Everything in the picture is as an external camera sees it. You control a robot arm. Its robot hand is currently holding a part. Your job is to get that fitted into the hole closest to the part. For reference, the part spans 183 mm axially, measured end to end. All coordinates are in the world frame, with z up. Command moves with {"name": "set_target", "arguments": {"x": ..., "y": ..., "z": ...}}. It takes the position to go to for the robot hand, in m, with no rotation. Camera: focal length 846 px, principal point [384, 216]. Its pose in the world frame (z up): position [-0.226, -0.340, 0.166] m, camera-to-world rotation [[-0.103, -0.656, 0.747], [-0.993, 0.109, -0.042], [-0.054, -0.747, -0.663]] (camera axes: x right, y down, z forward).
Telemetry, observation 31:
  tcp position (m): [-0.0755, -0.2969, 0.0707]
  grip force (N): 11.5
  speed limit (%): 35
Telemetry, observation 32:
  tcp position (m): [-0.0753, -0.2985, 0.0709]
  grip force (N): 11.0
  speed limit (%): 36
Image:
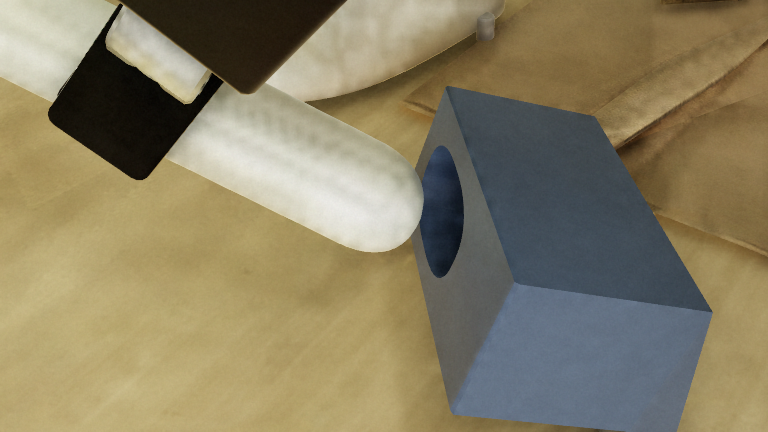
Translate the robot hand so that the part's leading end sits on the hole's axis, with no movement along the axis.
{"name": "set_target", "arguments": {"x": -0.0728, "y": -0.2990, "z": 0.0724}}

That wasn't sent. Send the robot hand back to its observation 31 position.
{"name": "set_target", "arguments": {"x": -0.0755, "y": -0.2969, "z": 0.0707}}

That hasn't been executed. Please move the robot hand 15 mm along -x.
{"name": "set_target", "arguments": {"x": -0.0903, "y": -0.2985, "z": 0.0709}}
